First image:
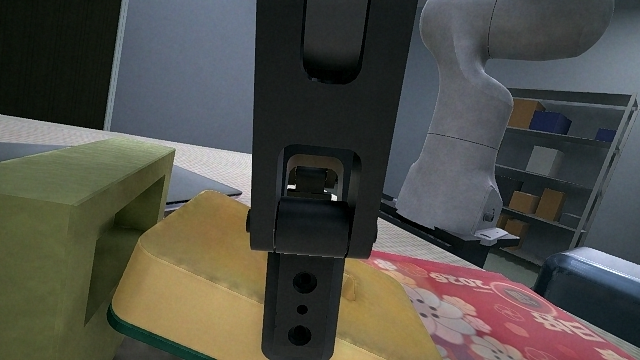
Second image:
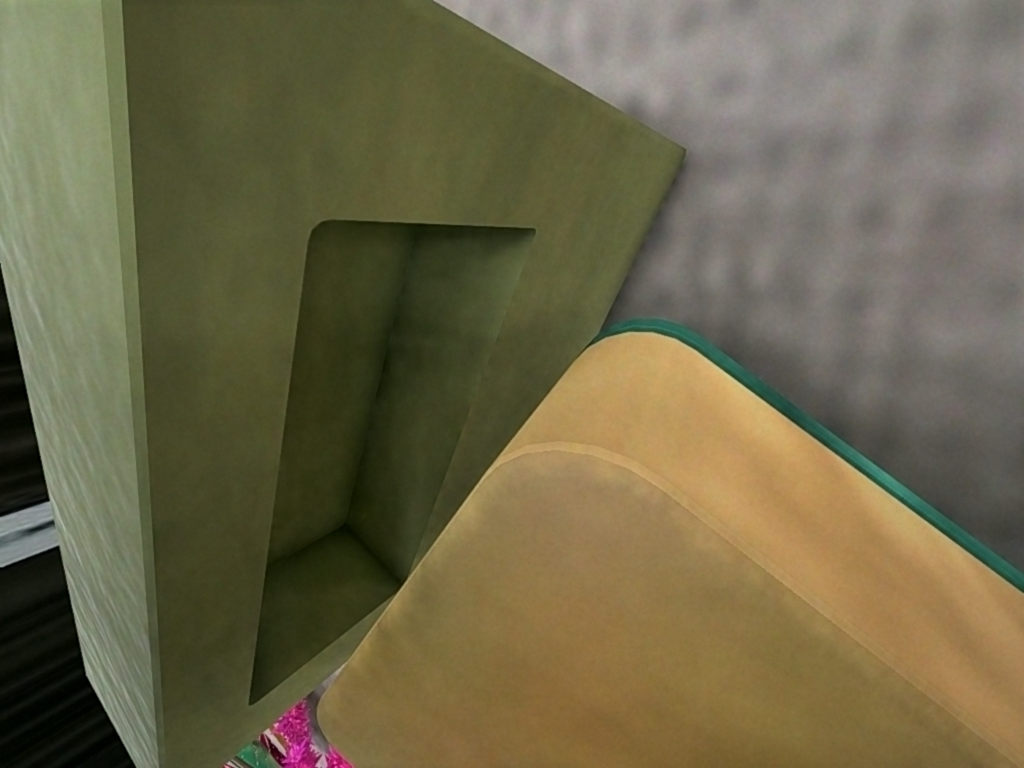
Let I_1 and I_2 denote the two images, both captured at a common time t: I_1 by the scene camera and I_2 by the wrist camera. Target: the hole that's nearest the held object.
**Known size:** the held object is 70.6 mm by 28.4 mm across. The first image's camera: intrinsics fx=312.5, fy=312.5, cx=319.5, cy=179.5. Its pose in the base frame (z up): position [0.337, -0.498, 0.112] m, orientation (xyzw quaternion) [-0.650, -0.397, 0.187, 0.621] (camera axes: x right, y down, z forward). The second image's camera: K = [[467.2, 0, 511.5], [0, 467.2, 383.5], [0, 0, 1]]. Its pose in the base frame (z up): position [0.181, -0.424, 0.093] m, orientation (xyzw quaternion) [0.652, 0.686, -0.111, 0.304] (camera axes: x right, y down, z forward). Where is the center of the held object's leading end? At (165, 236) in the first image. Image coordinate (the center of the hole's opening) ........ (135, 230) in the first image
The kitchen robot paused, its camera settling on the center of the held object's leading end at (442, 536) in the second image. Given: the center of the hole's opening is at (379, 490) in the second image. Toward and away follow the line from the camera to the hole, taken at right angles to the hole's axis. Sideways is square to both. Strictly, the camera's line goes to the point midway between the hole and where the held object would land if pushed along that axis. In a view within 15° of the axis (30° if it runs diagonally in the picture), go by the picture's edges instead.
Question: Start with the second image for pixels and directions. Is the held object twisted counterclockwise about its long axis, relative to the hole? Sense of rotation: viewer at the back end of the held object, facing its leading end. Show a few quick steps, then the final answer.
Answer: Across its leading end, its midline runs from (368, 631) to (491, 472)
Matched to the hole, that would run from (370, 628) to (489, 475)
So it's rolled about 3° counterclockwise
Final answer: yes
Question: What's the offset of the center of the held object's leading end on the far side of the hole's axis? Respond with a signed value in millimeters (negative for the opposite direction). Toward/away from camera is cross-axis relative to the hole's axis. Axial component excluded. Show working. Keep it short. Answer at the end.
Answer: The second image: leading end at (442, 536), hole at (379, 490)
The first image: leading end at (165, 236), hole at (135, 230)
Let g be the gap along the axis, d the offset away from the second image's camera, and s the offset downward in the second image
s ≈ -1.1 mm
In the second image it looks 9.7 mm out along the axis: 0.9 g + 0.44 d = 9.7
In the first image it looks 0.7 mm across the axis (down is positive): 0.88 d - 0.48 s = 0.7
Solving: g = 10.7 mm, d = 0.2 mm
Final answer: 0.2
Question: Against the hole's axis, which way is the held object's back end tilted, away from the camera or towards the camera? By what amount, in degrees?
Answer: away, 16°
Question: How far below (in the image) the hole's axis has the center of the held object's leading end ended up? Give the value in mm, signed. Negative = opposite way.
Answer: -1.1
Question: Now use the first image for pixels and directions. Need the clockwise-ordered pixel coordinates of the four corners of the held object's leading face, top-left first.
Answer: (135, 236), (205, 187), (182, 236), (100, 314)
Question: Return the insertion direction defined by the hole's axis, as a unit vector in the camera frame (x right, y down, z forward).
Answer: [-0.94, -0.20, -0.27]
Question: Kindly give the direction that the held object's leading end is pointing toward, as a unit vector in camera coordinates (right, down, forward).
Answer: [-0.88, -0.45, -0.12]
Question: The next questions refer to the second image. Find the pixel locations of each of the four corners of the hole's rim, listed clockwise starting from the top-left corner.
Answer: (310, 218), (537, 228), (404, 586), (247, 709)
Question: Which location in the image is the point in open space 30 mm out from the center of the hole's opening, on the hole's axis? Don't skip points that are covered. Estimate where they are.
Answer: (558, 660)
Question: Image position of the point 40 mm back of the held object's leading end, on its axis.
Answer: (705, 749)
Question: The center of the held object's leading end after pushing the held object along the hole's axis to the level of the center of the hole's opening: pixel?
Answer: (386, 484)
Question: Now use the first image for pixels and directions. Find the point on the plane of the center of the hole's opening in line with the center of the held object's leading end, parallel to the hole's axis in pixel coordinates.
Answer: (135, 232)
